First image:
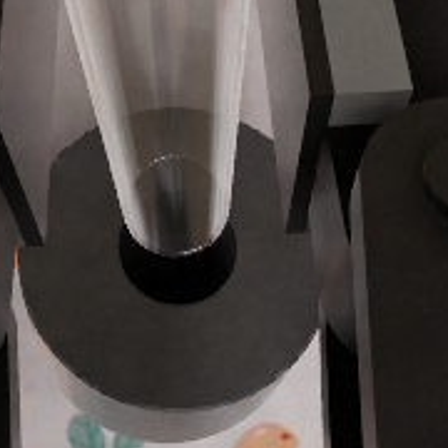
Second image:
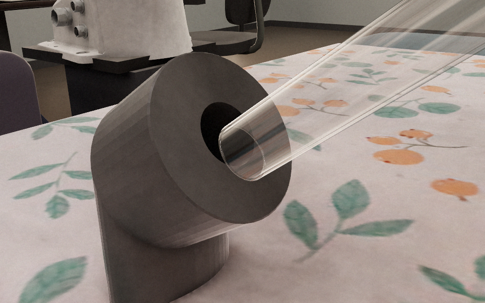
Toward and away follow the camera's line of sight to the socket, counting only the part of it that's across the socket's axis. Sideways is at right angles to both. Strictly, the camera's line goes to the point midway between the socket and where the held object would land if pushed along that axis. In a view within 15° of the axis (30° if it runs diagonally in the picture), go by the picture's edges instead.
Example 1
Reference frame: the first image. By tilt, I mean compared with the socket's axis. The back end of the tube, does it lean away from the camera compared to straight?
No
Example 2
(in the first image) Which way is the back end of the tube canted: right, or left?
It's canted left.
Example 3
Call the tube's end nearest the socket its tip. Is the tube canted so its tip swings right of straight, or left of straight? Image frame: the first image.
Right
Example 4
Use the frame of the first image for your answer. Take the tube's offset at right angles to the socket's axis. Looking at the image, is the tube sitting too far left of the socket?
Yes
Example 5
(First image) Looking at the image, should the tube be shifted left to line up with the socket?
No
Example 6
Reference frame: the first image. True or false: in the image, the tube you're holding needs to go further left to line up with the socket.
False
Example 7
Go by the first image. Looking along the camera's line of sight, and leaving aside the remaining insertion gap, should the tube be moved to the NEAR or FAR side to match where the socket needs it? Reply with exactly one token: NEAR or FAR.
NEAR
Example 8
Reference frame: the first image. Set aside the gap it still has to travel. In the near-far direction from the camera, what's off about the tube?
It's too far from the camera.
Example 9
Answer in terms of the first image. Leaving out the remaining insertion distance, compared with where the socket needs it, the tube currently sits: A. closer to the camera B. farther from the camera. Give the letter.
B
